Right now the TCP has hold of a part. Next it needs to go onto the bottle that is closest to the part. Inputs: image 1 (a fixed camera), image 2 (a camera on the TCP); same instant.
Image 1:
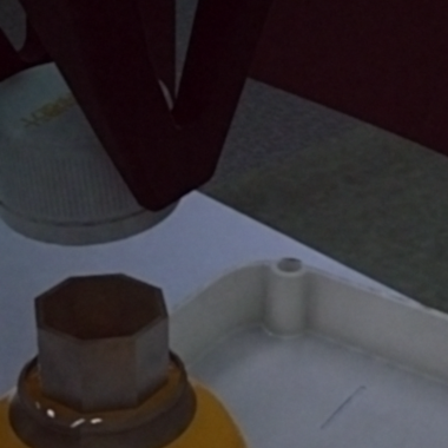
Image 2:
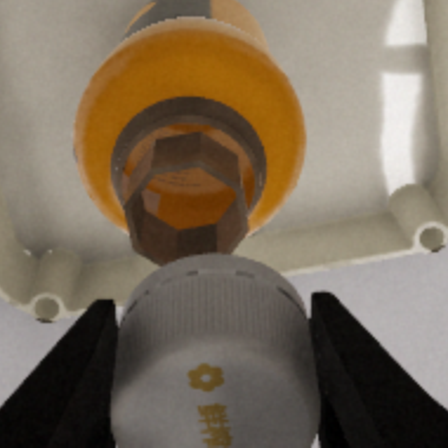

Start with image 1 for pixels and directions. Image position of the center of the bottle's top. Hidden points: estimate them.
[101, 307]

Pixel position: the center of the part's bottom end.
[92, 195]

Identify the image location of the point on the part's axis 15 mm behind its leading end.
[80, 119]

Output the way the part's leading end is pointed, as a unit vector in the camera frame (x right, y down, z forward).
[-0.06, 0.80, 0.59]

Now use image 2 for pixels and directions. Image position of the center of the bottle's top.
[186, 219]

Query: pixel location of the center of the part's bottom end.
[214, 329]

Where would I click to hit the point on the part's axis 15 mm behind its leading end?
[215, 404]

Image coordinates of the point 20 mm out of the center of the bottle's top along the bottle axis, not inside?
[184, 274]

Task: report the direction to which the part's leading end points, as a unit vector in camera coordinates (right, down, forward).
[-0.03, -0.39, 0.92]

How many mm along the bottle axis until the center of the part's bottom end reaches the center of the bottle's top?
28.1 mm

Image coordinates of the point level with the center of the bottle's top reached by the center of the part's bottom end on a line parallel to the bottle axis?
[212, 242]

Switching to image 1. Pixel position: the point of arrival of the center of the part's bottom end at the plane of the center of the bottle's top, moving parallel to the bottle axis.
[97, 328]

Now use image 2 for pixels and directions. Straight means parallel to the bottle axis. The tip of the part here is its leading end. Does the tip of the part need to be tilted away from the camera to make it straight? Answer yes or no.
yes

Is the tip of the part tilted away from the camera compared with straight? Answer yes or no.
no

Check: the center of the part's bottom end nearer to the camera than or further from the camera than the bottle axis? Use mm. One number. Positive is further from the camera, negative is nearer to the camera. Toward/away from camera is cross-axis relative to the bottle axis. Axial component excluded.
5.2

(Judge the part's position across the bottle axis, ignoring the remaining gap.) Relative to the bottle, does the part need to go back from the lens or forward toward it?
Forward toward the lens, 5.2 mm.
